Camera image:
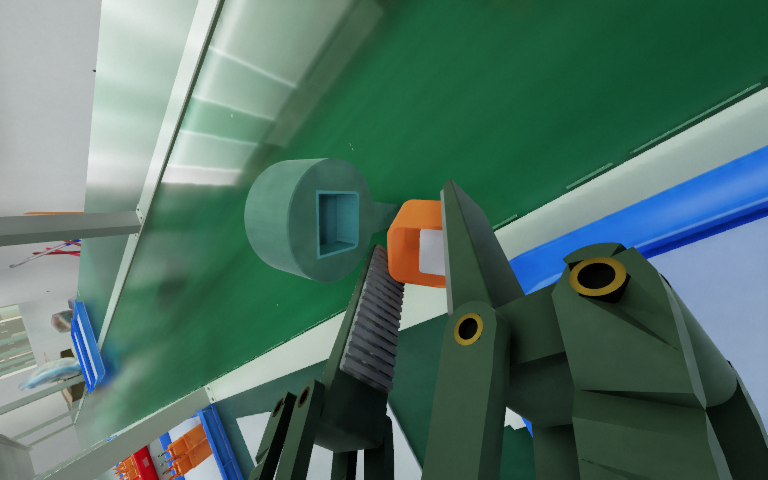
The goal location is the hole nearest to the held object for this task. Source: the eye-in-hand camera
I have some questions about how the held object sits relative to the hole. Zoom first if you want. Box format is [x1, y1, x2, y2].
[270, 130, 490, 350]
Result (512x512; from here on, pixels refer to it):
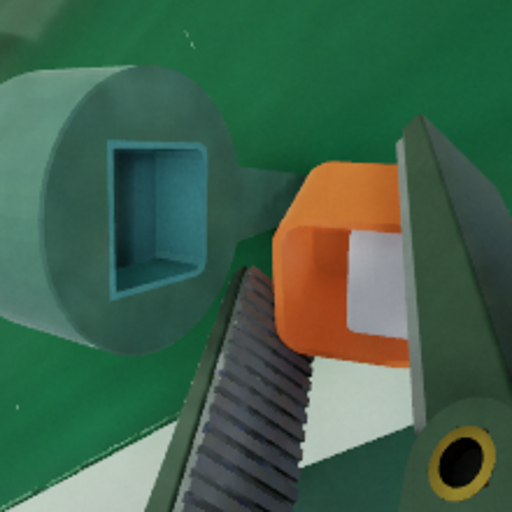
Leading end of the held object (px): (292, 249)
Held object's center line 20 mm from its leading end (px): (381, 258)
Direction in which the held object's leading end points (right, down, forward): [-0.96, -0.10, 0.27]
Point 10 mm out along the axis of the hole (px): (193, 219)
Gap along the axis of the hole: 36.7 mm
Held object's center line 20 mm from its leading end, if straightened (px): (376, 262)
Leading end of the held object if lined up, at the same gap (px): (288, 232)
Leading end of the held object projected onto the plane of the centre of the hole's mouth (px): (169, 231)
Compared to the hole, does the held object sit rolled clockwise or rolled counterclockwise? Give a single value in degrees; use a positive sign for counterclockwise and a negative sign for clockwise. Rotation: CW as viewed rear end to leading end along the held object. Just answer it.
19
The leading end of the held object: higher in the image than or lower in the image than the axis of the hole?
Lower
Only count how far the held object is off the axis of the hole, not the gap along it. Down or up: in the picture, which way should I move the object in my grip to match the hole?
up
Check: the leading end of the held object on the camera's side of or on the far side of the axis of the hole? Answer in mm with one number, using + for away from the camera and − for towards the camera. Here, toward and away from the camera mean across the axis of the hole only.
3.3
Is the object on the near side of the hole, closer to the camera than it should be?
No
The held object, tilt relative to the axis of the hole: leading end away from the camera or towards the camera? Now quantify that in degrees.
Towards, 15°
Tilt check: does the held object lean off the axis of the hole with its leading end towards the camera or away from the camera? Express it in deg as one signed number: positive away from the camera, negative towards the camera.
-15
